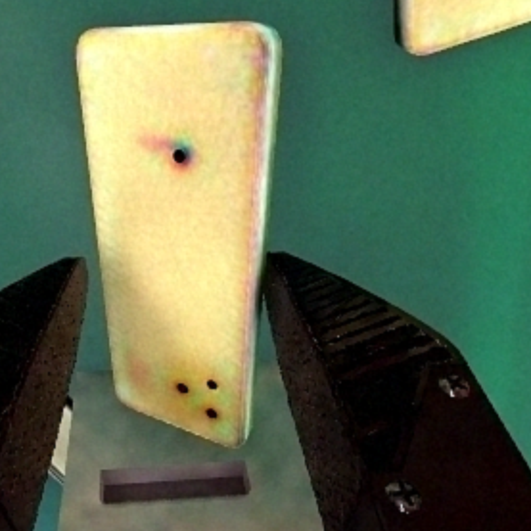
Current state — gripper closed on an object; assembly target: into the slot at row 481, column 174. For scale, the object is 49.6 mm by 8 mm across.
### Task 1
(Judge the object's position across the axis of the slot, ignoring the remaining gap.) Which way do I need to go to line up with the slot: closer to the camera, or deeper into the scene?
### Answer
Closer to the camera.
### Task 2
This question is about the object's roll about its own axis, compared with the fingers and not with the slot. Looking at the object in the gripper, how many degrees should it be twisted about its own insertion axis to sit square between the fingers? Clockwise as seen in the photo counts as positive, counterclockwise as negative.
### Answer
-28°
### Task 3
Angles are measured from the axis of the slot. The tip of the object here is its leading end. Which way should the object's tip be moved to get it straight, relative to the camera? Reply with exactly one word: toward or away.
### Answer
away
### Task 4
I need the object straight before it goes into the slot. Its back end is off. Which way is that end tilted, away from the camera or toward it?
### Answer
Away from the camera.
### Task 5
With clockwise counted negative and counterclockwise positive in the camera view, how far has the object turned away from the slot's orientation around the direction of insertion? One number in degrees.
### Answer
-32°
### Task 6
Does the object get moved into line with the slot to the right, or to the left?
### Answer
left
